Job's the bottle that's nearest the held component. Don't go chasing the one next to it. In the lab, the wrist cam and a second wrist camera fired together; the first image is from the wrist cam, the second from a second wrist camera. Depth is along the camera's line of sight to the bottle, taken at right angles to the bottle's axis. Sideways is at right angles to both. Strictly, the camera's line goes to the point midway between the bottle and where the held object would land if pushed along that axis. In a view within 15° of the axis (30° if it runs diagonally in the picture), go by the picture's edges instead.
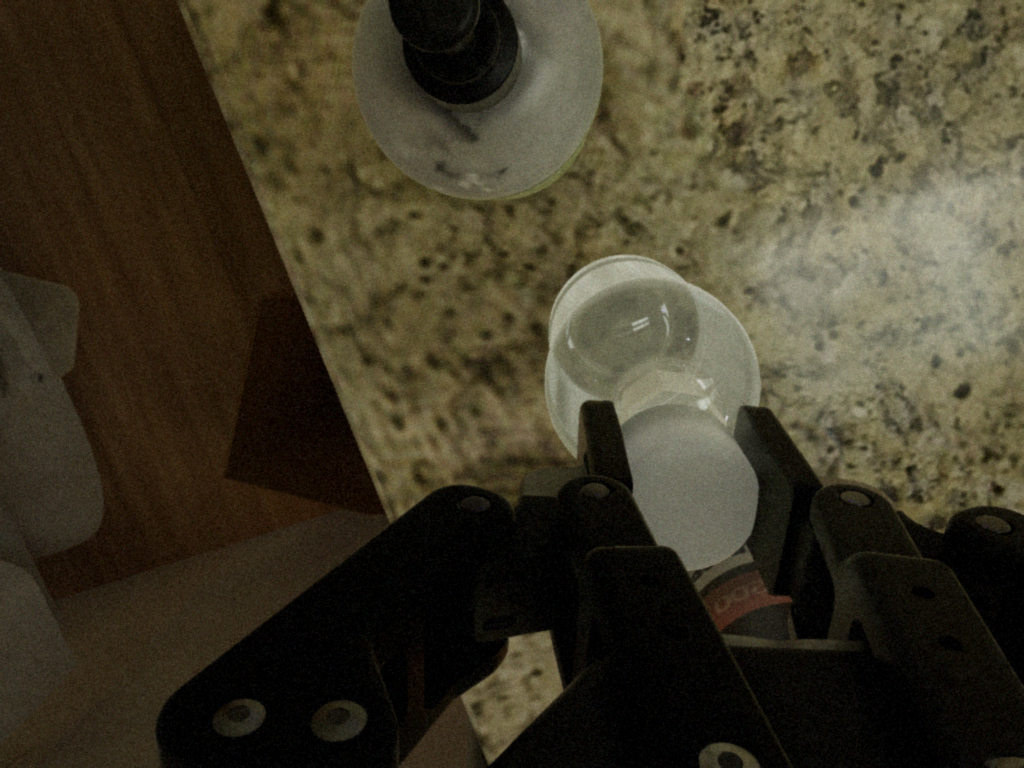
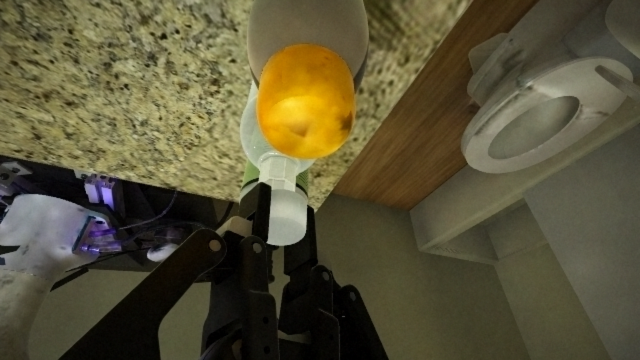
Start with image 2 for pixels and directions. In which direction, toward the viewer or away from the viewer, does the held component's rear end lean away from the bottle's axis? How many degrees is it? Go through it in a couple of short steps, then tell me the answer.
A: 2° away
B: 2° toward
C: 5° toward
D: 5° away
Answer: If it were straight, the held component would be seen about 58° from end-on
It's seen about 53° from end-on
Its rear end leans 58 - 53 = 5° toward the viewer, so its leading end points away from the viewer
=> C
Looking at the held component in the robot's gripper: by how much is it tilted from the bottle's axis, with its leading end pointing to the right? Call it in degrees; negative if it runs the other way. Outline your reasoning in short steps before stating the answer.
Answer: Leading end at (282, 205)
10 mm back along its center line: (280, 219)
If it were straight, that would be at (280, 220)
The difference has a component of 0.0 px to the left
At about 1.81 px/mm, that's 0.0 / 1.81 = 0.0 mm
Its rear end leans asin(0.0 / 10) = 0° that way
=> 0
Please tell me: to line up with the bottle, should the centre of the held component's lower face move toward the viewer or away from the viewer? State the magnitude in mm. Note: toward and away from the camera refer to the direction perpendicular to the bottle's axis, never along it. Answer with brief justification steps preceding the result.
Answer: Image 2: leading end at (282, 205), bottle at (276, 188)
Image 1: leading end at (670, 468), bottle at (674, 434)
Let g be the gap along the axis, d the offset away from image 2's camera, and s the offset to the right in image 2
s ≈ 4.0 mm
In image 2 it looks 9.1 mm out along the axis: 0.81 g + 0.58 d - 0.01 s = 9.1
In image 1 it looks 6.0 mm out along the axis: 0.32 g - 0.95 d + 0.07 s = 6.0
Solving: g = 12.6 mm, d = -1.8 mm
=> 1.8 mm away
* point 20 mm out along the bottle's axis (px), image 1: (688, 463)
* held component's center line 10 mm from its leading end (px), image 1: (679, 488)
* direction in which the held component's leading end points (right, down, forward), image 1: [0.02, -0.30, 0.96]
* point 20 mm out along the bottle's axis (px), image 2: (273, 217)
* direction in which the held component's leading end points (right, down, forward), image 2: [-0.02, -0.74, 0.68]
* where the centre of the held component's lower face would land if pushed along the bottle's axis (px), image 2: (283, 187)
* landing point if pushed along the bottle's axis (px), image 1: (662, 450)
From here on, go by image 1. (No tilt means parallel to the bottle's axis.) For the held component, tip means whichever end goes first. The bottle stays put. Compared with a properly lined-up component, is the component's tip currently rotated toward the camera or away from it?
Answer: The tip is rotated 5° toward the camera.
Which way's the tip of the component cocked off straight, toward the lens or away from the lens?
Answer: Toward
